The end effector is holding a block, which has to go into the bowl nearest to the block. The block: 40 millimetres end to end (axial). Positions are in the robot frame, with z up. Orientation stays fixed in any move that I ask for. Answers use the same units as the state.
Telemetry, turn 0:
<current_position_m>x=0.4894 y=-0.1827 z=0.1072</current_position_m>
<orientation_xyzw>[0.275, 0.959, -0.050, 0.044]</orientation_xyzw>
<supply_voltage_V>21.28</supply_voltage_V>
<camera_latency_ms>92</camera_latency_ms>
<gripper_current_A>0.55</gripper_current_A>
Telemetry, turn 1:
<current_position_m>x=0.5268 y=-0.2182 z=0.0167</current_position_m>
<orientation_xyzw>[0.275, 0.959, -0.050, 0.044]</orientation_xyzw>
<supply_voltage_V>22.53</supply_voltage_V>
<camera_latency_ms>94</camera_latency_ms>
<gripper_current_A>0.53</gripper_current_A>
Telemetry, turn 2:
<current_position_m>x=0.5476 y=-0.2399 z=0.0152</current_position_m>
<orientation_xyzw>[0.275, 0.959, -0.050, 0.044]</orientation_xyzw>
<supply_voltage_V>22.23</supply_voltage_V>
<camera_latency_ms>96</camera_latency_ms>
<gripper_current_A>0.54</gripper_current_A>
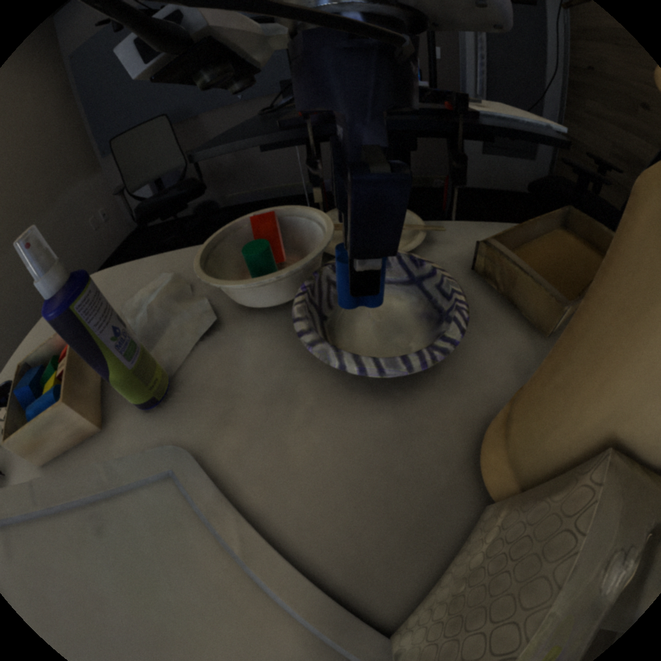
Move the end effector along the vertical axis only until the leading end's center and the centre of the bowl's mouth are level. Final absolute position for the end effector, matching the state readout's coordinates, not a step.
x=0.5476 y=-0.2399 z=0.0099
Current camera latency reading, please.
96 ms
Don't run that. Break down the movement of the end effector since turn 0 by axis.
x=0.0582 y=-0.0572 z=-0.0920
